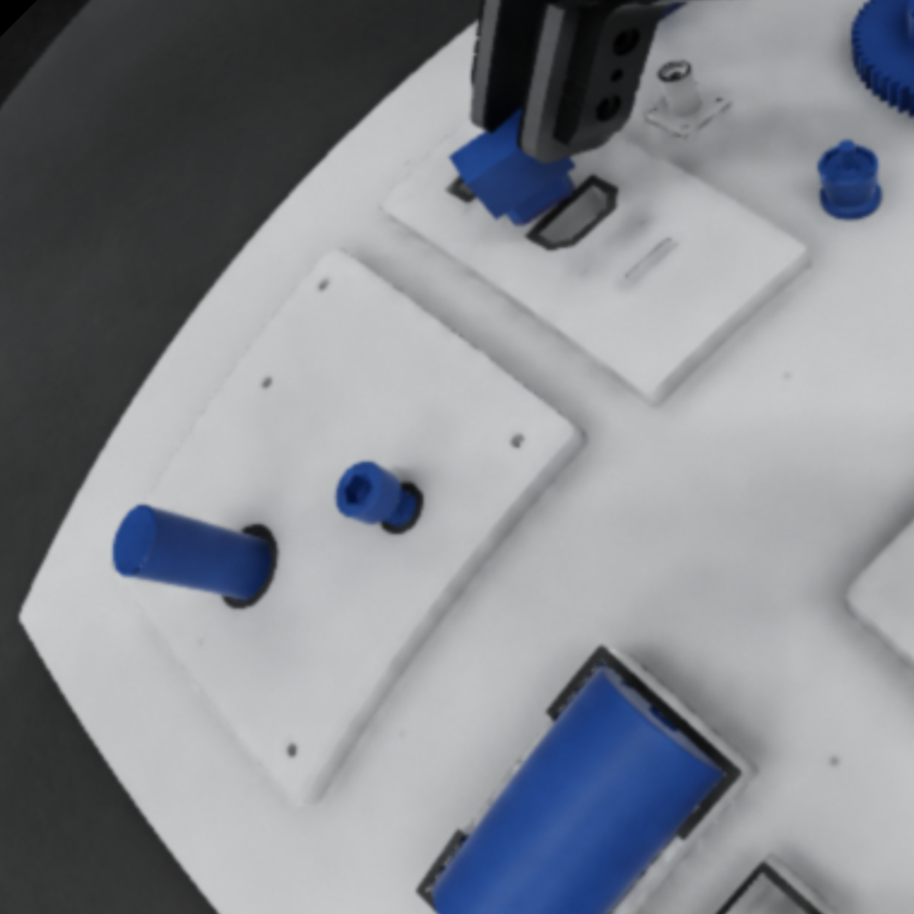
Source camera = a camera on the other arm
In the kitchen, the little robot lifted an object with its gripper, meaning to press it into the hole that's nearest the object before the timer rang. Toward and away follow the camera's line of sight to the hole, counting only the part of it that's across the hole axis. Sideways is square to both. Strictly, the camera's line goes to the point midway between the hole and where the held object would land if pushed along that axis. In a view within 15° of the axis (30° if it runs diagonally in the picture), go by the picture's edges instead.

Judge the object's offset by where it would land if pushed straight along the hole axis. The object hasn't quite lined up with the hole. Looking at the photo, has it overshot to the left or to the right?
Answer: It has overshot to the left.
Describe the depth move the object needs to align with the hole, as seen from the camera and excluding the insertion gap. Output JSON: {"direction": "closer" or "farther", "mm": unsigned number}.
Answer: {"direction": "closer", "mm": 3.5}
